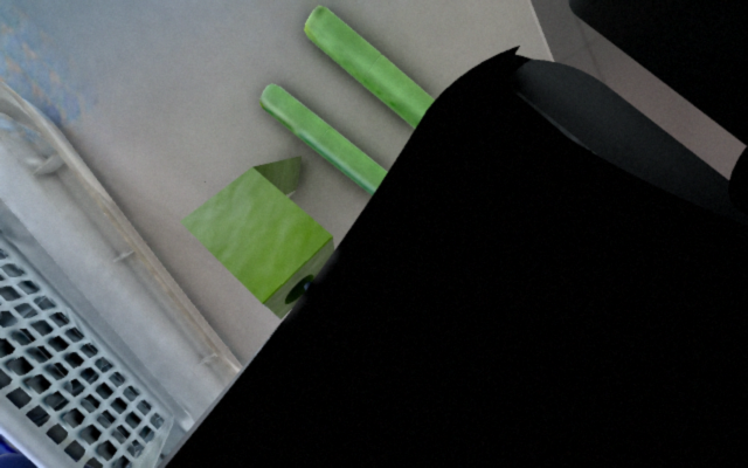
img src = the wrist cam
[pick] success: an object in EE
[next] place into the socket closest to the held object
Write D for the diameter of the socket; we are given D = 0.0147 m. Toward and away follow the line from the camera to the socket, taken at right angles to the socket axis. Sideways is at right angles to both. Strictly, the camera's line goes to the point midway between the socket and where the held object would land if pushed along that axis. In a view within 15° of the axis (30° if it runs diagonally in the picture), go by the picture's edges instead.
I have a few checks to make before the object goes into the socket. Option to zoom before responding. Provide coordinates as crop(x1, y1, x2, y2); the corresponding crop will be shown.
crop(240, 200, 360, 320)
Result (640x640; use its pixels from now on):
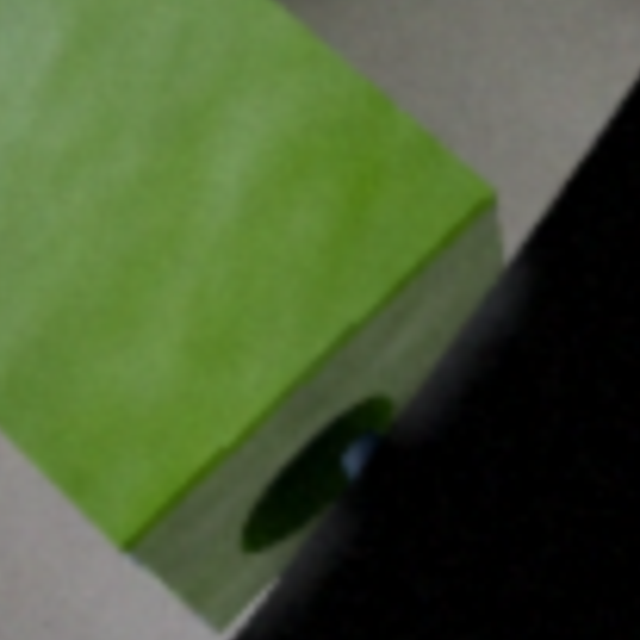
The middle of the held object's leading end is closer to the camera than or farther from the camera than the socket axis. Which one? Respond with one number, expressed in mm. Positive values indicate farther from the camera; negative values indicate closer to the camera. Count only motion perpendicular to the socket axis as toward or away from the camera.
-8
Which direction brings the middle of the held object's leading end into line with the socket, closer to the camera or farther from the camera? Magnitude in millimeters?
Farther, 8 mm
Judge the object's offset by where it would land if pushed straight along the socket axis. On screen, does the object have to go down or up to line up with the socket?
Down
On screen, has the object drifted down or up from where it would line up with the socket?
Up
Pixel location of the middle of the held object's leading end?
(359,446)
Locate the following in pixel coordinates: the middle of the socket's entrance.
(319,474)
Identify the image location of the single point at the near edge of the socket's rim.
(295,453)
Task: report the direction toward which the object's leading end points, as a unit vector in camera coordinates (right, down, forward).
[-0.76, -0.61, 0.23]
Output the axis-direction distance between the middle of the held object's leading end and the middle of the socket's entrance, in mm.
3 mm
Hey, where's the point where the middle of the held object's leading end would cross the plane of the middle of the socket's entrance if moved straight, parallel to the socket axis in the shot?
(328,417)
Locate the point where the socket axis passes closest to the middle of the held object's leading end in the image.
(348,501)
